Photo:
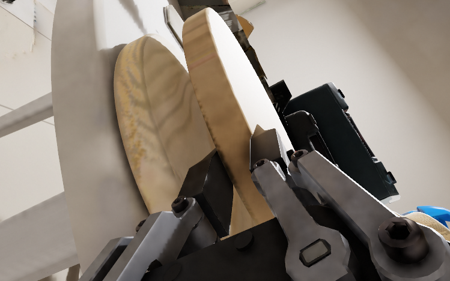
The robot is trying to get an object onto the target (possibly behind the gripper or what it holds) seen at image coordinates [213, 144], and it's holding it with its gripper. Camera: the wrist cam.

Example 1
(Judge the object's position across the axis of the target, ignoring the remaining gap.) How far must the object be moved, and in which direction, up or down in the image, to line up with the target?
3.3 mm up
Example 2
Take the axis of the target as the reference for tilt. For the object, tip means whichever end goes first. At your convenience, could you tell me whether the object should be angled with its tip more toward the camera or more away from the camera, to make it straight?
Toward
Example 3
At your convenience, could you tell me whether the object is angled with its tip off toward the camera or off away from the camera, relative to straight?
Away
